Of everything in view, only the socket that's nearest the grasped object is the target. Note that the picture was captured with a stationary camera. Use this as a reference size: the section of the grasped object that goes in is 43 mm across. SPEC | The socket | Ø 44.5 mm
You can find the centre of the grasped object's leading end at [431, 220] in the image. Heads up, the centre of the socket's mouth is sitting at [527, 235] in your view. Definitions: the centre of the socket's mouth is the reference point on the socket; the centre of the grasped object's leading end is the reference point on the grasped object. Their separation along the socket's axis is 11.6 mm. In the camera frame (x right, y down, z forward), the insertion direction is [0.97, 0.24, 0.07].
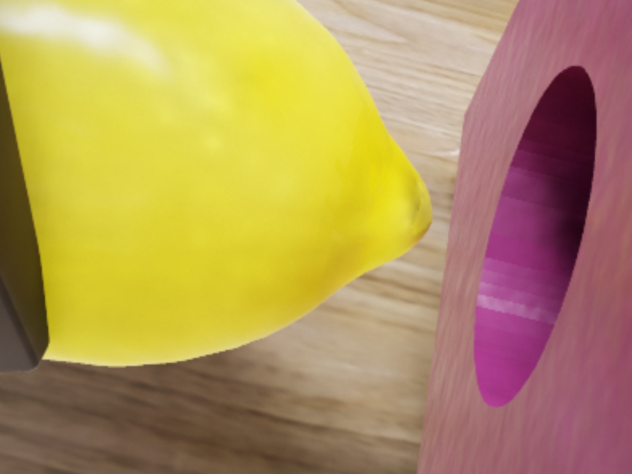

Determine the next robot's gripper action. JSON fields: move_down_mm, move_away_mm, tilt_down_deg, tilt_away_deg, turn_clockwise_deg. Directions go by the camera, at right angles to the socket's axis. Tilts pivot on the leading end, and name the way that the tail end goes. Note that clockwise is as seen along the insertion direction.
{"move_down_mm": -1.1, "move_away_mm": -4.9, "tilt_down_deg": 0, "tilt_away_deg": -2, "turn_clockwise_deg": 0}
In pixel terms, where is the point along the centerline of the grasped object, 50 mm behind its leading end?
[60, 132]
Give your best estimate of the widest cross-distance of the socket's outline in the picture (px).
351 px
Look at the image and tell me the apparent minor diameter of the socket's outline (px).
90 px
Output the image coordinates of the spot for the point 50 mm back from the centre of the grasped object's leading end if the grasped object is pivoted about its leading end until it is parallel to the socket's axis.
[57, 128]
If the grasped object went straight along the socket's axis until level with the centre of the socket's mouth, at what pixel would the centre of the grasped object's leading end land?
[516, 241]
